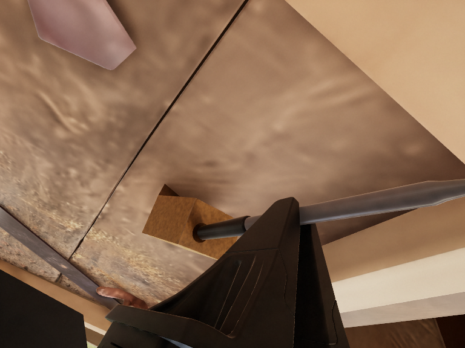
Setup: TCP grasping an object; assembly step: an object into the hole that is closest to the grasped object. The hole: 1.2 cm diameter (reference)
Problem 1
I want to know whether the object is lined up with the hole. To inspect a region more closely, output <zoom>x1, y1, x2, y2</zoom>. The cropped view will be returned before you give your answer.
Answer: <zoom>150, 190, 250, 290</zoom>
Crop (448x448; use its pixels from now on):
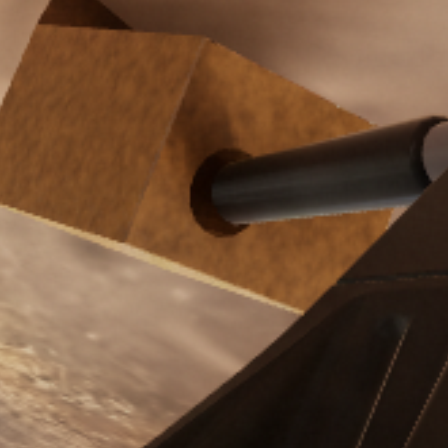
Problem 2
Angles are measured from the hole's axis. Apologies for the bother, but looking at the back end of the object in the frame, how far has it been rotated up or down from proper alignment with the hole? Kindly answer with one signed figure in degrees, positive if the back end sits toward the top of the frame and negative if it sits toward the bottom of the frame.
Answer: +12°
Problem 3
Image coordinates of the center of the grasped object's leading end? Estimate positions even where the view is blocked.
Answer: (231, 194)
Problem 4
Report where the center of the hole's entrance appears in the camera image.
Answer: (227, 192)
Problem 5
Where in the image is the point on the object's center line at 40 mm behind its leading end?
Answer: (427, 160)
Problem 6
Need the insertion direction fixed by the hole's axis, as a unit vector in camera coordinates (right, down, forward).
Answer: [-0.63, 0.02, 0.77]
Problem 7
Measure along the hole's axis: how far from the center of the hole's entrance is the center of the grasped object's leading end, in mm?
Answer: 1.6 mm
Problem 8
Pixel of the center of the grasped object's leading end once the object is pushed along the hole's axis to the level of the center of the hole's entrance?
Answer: (225, 192)
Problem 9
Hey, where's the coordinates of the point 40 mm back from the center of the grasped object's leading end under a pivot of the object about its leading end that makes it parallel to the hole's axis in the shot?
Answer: (430, 240)
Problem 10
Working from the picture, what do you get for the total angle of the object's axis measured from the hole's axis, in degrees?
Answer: 13 deg
